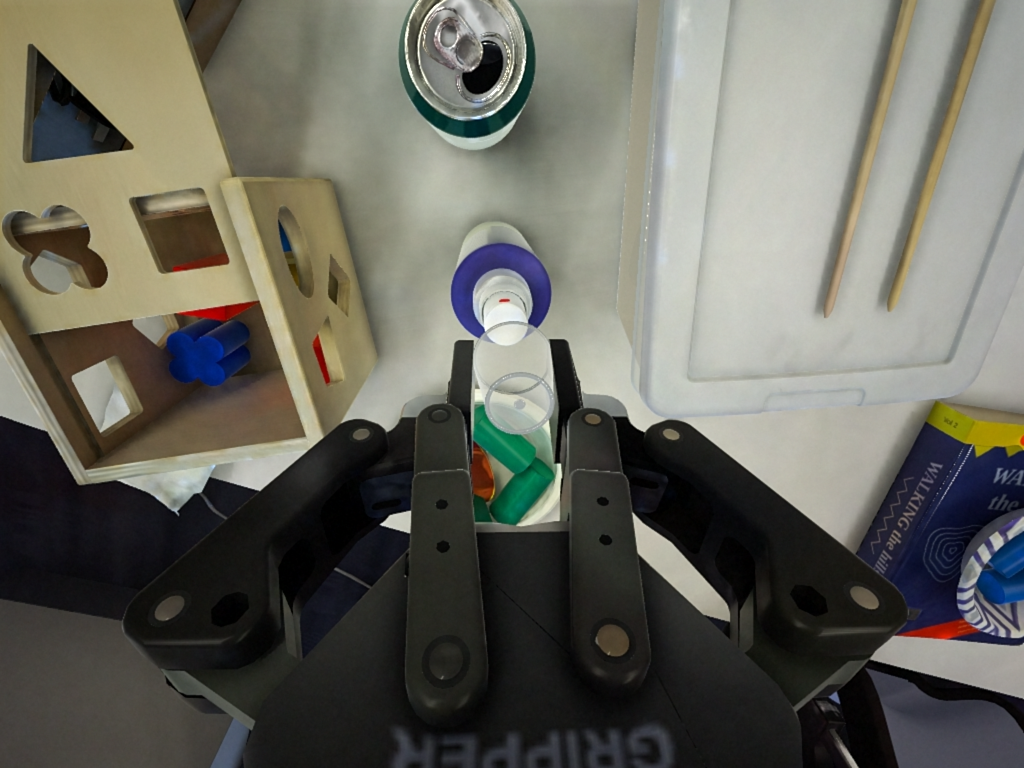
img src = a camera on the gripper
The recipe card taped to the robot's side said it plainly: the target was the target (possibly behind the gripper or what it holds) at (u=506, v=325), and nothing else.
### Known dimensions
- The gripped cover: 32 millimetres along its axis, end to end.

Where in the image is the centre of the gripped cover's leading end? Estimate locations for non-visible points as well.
(512, 358)
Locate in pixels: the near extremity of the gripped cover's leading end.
(506, 321)
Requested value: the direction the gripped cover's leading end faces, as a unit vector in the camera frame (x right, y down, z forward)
[-0.06, -0.44, 0.89]
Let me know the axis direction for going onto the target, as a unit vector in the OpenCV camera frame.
[-0.06, -0.39, 0.92]
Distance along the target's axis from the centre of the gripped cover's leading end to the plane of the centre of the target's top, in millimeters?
38.6 mm
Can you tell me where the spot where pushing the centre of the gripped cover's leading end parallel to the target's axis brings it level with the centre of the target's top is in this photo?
(507, 325)
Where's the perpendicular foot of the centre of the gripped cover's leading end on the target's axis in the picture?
(511, 357)
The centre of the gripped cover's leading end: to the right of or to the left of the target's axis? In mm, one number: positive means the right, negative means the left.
0.2
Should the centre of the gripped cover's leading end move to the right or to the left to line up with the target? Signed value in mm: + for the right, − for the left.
-0.2
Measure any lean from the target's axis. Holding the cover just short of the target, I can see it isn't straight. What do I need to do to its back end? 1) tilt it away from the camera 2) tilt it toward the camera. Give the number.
2
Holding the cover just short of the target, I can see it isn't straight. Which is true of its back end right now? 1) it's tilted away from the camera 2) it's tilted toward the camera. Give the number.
1
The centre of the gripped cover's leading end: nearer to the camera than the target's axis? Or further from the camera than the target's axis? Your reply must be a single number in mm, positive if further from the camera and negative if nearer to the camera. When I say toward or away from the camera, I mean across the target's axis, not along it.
0.3
